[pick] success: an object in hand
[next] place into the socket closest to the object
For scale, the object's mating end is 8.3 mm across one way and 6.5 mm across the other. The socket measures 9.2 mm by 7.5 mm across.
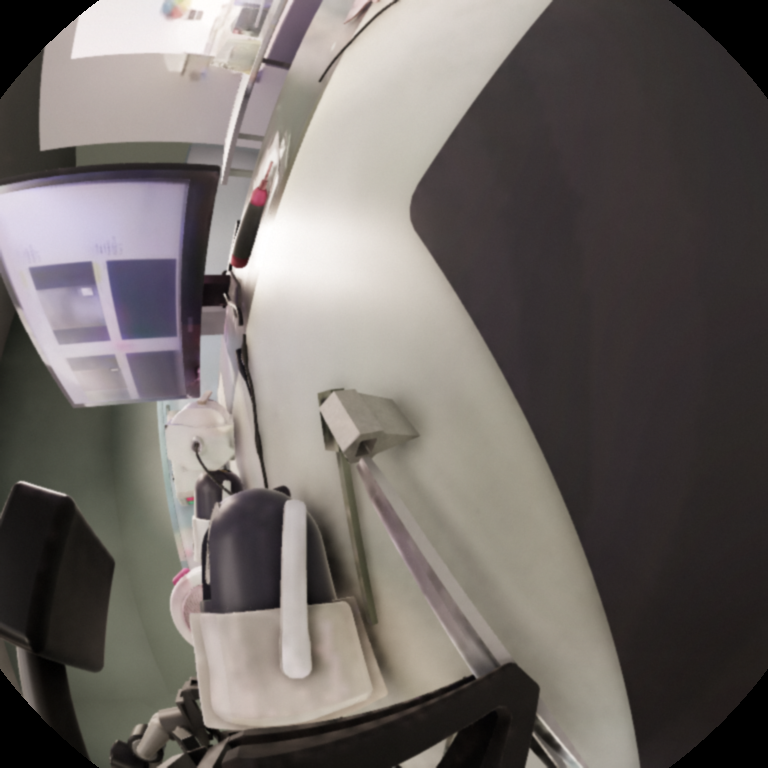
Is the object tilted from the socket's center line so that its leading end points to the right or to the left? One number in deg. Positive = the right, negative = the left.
1
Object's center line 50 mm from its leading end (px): (428, 570)
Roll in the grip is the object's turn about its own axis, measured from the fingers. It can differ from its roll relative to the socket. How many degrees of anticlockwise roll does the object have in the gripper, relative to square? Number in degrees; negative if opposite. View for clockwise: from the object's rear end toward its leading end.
-7
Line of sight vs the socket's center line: 58°
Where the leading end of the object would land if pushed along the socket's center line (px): (362, 460)
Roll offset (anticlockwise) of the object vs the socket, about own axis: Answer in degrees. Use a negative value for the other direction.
-9
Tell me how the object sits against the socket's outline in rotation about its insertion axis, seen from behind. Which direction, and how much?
Clockwise, 9 degrees
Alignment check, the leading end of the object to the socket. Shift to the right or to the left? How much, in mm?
Right, 3.9 mm
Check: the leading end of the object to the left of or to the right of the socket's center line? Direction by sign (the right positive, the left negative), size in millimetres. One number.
-3.9
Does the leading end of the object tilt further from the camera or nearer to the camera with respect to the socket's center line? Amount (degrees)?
Further, 1°
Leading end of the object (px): (363, 462)
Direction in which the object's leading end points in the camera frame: [-0.46, -0.61, 0.64]
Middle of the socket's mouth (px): (366, 447)
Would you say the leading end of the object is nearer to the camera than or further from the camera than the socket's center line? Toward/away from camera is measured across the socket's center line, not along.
Further
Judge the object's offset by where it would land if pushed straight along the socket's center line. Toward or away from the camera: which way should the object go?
Toward the camera
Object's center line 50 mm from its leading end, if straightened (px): (431, 569)
